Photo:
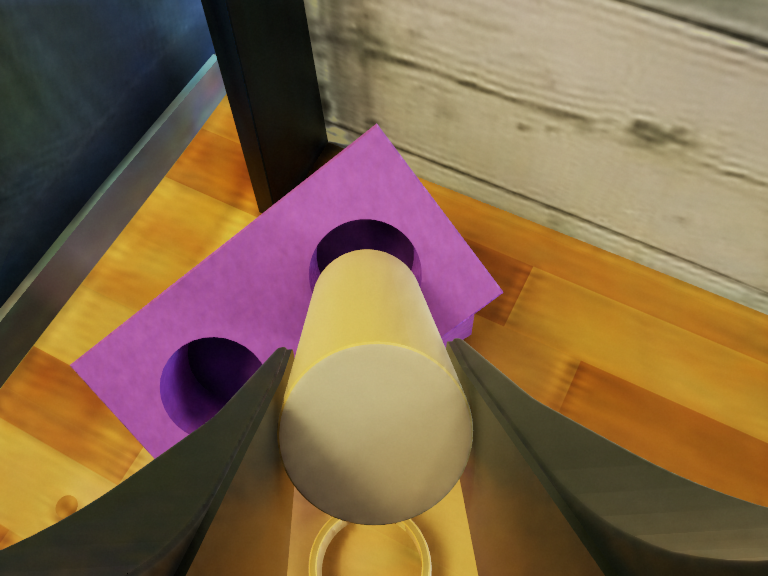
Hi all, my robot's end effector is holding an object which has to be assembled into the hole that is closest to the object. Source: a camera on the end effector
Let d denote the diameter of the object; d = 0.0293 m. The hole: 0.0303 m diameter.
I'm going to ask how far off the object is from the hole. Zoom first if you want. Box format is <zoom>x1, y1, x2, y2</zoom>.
<zoom>220, 200, 540, 520</zoom>
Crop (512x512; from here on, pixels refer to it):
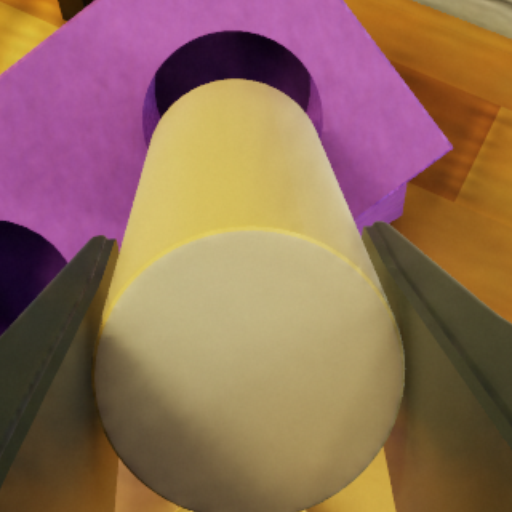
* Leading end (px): [235, 164]
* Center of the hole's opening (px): [232, 120]
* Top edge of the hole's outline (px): [232, 30]
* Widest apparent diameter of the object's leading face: 175 px
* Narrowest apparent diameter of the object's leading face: 170 px
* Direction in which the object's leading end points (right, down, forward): [-0.04, -0.20, 0.98]
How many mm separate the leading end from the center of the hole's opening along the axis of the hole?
Can't tell exactly from nearly end-on: roughly 0 to 13 mm. A side view would settle it.
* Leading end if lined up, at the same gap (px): [232, 122]
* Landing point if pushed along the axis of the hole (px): [235, 162]
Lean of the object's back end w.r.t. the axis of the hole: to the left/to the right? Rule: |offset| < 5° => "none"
none
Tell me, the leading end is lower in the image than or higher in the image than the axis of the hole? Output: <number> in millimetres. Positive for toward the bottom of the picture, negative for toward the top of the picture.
7.2
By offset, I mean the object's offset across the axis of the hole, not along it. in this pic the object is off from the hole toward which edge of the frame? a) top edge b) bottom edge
b
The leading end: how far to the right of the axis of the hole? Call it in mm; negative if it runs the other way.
0.4
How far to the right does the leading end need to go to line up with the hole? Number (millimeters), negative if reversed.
-0.4
